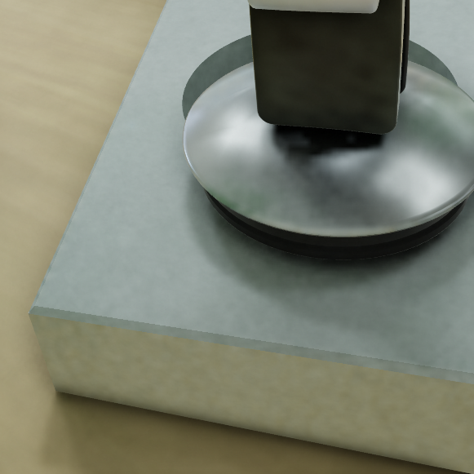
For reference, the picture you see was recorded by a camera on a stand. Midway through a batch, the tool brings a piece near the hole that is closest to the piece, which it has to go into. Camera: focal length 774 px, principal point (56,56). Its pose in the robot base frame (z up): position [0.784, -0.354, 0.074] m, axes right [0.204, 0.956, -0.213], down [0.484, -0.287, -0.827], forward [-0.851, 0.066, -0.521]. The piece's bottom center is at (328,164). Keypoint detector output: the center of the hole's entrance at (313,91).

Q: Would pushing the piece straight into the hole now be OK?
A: No. Shift the piece 2.2 mm left and 24.1 mm to the far side. Then guide it straight in.
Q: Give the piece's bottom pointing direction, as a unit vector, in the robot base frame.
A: [0.00, -0.02, -1.00]
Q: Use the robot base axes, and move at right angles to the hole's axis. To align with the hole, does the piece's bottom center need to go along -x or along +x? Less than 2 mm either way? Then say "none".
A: -x
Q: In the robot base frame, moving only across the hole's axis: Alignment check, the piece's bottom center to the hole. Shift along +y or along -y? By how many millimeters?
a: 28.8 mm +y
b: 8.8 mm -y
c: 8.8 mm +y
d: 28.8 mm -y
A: c
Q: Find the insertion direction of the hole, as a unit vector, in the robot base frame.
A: [0.00, 0.00, -1.00]
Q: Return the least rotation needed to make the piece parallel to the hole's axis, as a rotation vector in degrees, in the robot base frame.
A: [1, 0, 0]
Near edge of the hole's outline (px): (316,181)
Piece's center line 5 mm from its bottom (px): (327,143)
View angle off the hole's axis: 53°
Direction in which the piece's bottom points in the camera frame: [0.20, 0.83, 0.52]
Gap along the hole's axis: 1.5 mm
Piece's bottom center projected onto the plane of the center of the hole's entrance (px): (328,170)
